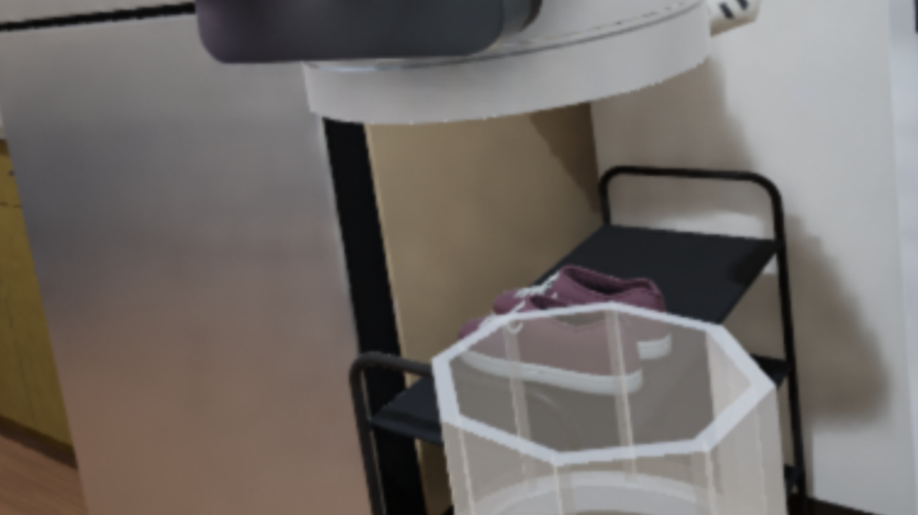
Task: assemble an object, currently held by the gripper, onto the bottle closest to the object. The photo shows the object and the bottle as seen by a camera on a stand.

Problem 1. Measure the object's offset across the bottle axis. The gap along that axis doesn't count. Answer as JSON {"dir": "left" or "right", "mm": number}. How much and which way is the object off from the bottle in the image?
{"dir": "left", "mm": 3.8}
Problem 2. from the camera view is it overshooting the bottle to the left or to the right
to the left
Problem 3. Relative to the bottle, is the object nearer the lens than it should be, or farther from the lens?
Farther
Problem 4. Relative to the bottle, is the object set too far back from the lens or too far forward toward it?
Too far back from the lens, 4.1 mm.
